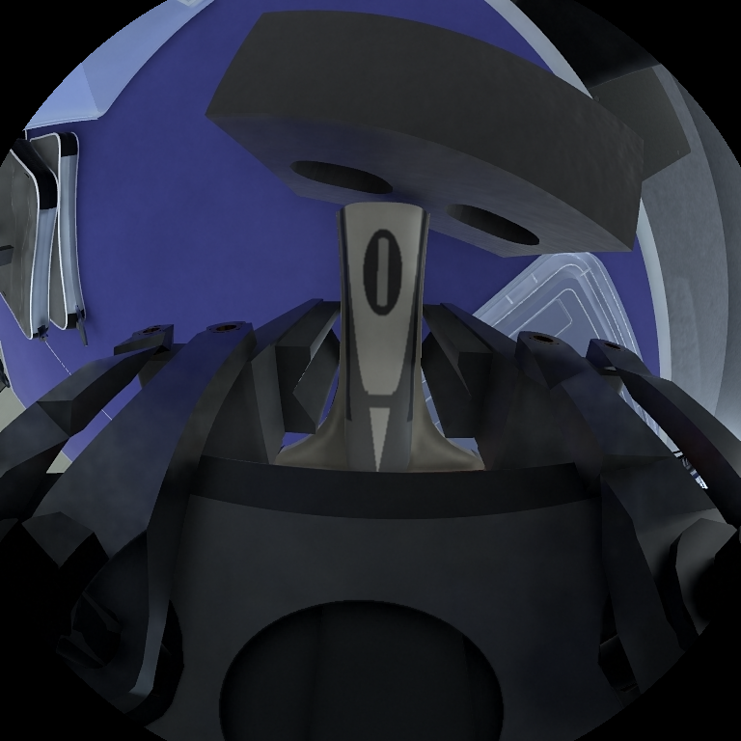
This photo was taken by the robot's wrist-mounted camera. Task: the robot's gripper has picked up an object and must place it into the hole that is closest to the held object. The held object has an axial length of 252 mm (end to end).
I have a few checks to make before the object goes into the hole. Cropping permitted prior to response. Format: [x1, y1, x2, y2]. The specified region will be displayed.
[240, 120, 690, 570]
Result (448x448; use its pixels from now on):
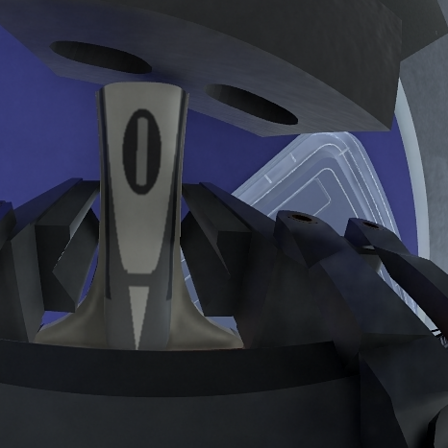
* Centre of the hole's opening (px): (100, 57)
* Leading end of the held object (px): (142, 93)
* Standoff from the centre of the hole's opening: 8.7 mm
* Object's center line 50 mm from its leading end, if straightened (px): (107, 214)
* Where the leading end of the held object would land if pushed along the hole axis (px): (148, 73)

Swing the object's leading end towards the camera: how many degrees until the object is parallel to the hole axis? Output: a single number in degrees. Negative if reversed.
12.3

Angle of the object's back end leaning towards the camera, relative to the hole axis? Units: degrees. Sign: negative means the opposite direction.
12.3

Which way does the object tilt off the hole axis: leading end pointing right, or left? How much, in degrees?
Left, 13.4 degrees

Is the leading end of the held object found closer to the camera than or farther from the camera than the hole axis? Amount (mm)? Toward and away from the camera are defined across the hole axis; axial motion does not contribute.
Farther, 3.2 mm

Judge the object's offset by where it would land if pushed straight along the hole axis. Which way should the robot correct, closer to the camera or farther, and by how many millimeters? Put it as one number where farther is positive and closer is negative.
-3.2 mm

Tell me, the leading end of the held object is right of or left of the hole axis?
Right

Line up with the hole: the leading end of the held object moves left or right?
Left
